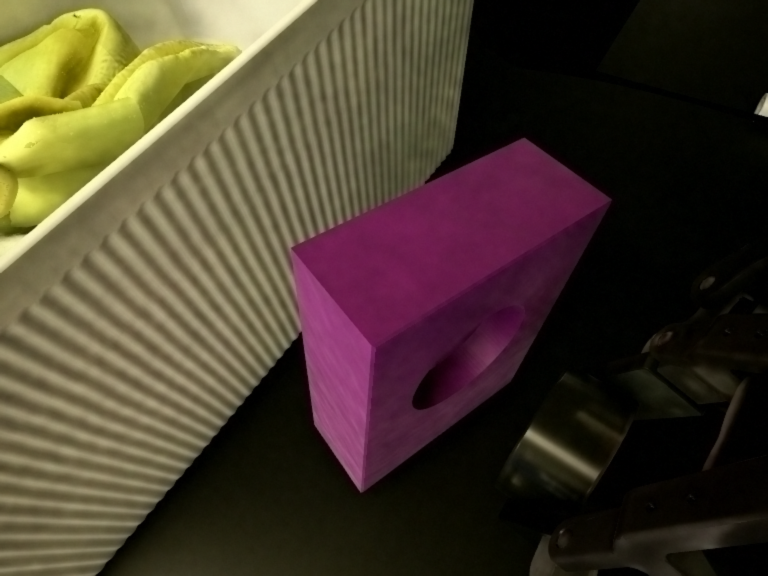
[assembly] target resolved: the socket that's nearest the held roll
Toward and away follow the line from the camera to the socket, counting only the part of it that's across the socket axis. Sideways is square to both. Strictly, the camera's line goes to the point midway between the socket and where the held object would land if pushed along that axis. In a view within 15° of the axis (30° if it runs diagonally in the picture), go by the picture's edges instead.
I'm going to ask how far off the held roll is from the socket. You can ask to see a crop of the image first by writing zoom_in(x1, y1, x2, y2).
zoom_in(320, 210, 650, 540)
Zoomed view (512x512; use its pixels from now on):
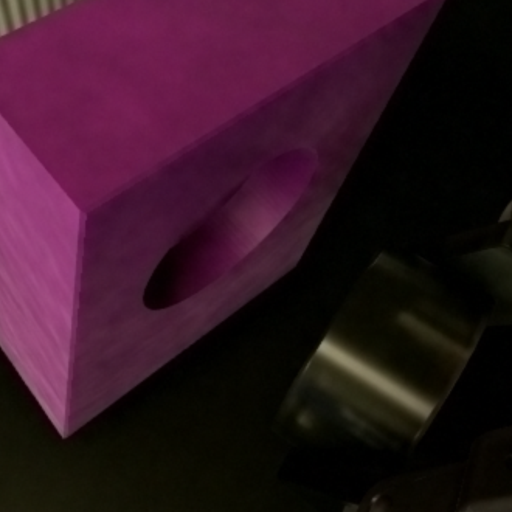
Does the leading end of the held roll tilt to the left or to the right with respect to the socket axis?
Left
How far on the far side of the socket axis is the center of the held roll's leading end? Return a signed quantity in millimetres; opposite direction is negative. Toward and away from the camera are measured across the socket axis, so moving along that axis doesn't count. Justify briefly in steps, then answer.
Leading end at (329, 333), socket at (232, 231)
Gap along the axis ≈ 29.9 mm
Pushed straight in, it lands at (234, 231)
Its miss has a component of 0.4 px further from the camera
Scale that way ≈ 1.15 px/mm
Offset = 0.4 / 1.15 = 0.3 mm
Final answer: 0.3
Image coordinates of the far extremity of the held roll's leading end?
(333, 338)
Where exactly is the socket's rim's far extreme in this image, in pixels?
(251, 251)
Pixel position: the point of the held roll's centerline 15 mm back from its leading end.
(396, 376)
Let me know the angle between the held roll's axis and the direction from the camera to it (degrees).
87
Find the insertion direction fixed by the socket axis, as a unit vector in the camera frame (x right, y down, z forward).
[-0.60, -0.66, 0.46]
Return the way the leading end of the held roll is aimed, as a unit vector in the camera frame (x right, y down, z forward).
[-0.77, -0.48, 0.42]
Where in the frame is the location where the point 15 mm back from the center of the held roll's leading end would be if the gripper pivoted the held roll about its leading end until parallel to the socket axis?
(384, 391)
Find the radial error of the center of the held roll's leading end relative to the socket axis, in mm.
0.5
